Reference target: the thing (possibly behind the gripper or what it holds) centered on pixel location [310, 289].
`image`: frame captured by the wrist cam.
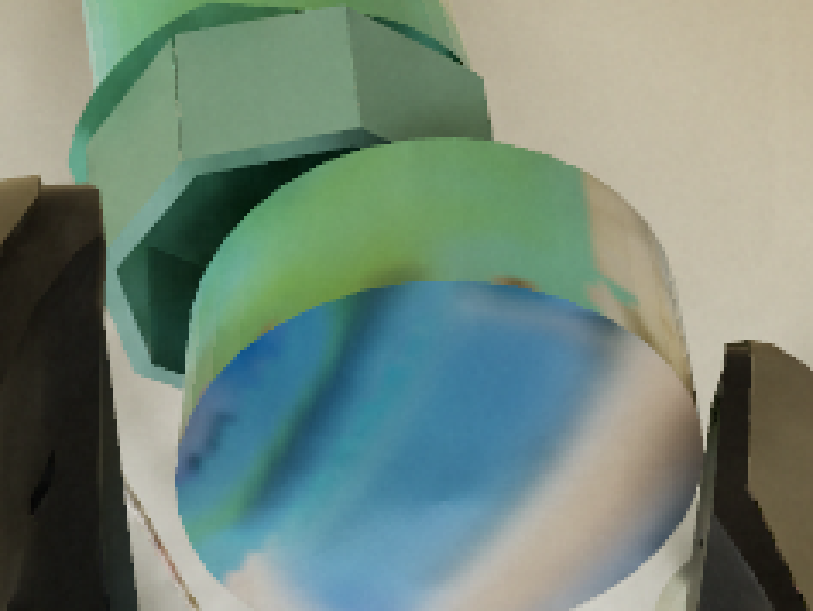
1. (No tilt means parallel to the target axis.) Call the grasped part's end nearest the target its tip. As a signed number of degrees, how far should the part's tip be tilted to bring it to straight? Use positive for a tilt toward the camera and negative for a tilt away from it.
+10°
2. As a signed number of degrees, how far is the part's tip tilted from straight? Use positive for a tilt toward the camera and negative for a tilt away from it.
-10°
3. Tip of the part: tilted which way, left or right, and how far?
7° to the right
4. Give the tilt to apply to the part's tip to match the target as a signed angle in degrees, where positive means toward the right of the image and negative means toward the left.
-7°
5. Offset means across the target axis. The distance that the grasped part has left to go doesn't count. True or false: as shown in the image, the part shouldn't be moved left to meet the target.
False
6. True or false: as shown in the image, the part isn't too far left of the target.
True
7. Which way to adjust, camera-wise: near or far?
Near.
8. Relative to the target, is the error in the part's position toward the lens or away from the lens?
Away from the lens
